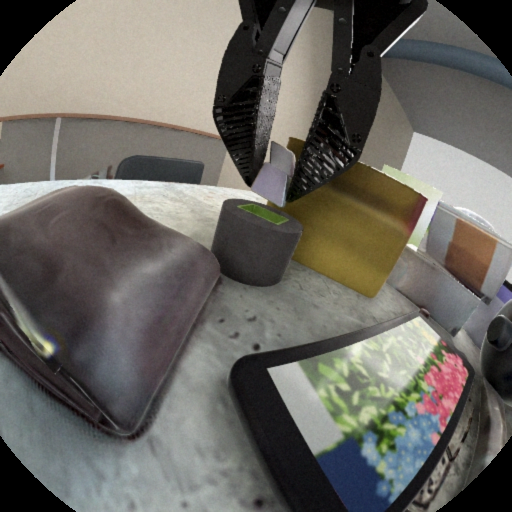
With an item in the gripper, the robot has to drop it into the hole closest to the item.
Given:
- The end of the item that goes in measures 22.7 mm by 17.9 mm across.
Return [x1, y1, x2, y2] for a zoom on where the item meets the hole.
[200, 120, 330, 250]
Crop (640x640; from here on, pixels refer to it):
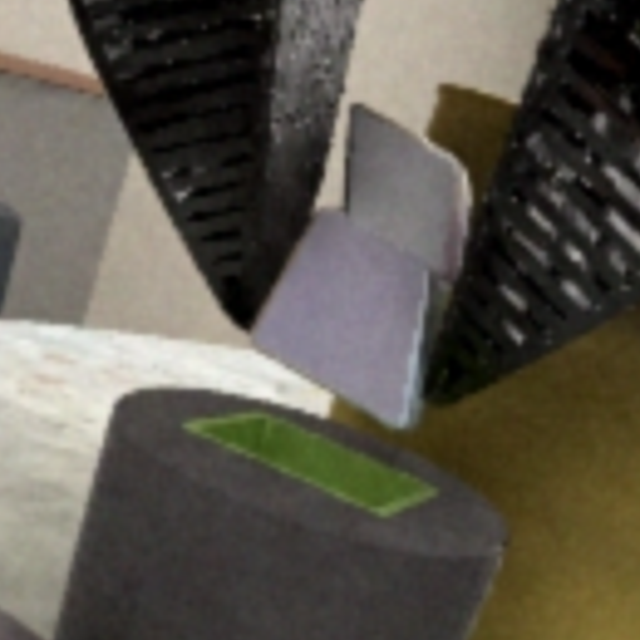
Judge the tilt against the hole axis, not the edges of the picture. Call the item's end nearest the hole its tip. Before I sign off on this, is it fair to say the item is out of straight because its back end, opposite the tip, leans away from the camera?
Yes
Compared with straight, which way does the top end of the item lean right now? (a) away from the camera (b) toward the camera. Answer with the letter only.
a
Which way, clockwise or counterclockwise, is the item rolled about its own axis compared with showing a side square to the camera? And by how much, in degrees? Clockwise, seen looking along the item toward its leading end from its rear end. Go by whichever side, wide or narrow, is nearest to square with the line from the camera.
Clockwise, 11 deg
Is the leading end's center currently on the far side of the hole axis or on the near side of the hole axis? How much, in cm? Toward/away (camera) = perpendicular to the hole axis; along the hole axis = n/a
Can't tell exactly from this view: probably between 0.40 cm to the near side and 0.80 cm to the far side. A closer look or another angle would help.
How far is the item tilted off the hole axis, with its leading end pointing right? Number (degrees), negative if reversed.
-10
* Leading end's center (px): [334, 391]
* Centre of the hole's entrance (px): [316, 458]
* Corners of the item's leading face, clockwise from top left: [242, 344], [278, 354], [417, 434], [399, 434]
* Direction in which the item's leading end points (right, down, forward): [-0.48, 0.82, 0.31]
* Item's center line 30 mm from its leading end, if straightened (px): [411, 169]
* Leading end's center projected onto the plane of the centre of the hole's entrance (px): [314, 449]
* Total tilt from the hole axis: 12 deg
